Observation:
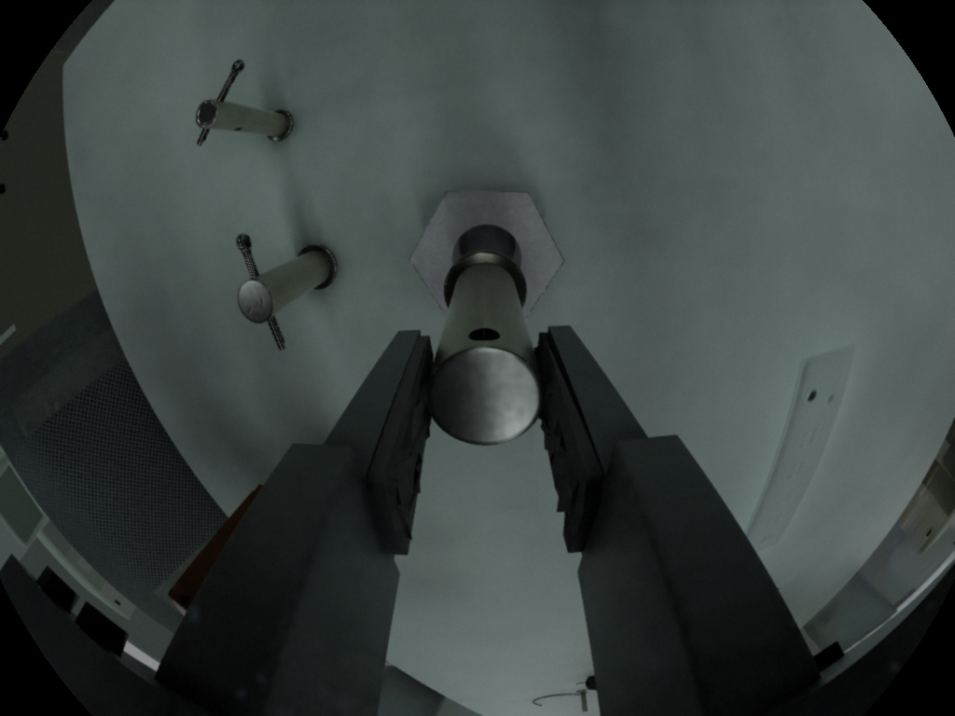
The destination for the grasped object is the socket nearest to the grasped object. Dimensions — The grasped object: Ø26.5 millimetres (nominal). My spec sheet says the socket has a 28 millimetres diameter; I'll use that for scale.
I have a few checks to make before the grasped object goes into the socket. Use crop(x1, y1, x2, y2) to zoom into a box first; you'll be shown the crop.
crop(360, 150, 670, 460)
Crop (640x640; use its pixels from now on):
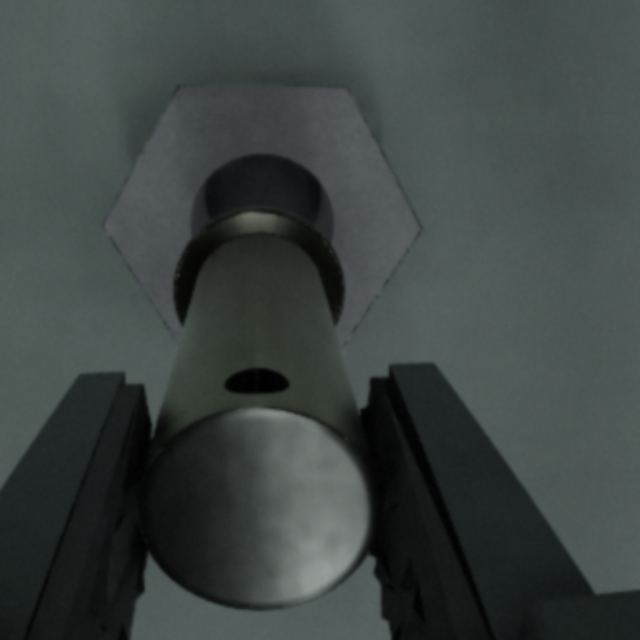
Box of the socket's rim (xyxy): [190, 153, 334, 293]
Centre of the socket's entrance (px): (262, 224)
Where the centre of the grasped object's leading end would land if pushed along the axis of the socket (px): (260, 246)
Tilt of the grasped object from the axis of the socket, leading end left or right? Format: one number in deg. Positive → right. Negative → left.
-1
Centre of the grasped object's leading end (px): (259, 288)
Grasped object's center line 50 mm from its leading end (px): (259, 433)
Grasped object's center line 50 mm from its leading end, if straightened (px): (253, 430)
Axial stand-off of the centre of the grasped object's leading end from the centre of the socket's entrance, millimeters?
Can't tell exactly from nearly end-on: about 27 to 43 mm. A side view would help.
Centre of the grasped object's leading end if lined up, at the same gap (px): (260, 261)
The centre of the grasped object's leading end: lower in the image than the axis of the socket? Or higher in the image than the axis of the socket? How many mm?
Lower, 4.3 mm
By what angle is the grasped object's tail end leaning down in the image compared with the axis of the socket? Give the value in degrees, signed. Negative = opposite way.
0
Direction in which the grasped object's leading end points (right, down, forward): [0.02, -0.45, 0.89]
